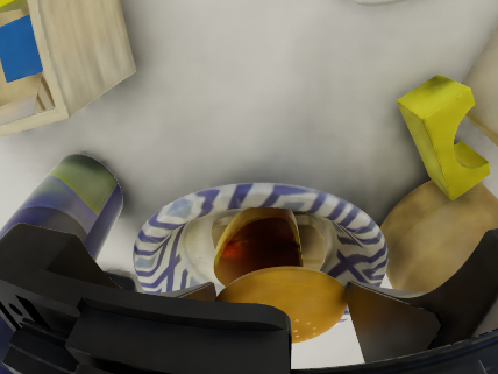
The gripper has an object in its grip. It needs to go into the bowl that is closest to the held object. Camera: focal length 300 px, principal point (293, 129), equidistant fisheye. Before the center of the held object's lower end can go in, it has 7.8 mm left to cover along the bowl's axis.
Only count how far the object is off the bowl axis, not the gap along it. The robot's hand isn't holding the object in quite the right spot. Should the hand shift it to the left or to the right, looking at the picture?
It should shift it to the left.

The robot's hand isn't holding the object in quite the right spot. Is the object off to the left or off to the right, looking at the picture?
It's off to the right.

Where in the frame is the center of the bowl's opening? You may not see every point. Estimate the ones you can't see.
(261, 291)

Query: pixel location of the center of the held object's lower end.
(279, 301)

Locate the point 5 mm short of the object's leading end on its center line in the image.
(280, 308)

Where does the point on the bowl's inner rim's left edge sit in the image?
(153, 288)

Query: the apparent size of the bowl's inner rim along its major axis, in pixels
223

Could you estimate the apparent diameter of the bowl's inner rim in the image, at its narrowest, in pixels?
130

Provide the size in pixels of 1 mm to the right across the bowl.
1.7

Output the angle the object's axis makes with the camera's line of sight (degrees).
58

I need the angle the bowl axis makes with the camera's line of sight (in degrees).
56

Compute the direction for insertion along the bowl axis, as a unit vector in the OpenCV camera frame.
[-0.10, -0.42, 0.90]

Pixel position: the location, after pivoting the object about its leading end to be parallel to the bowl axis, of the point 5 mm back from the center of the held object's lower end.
(280, 308)

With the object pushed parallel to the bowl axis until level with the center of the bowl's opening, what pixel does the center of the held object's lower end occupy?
(278, 290)
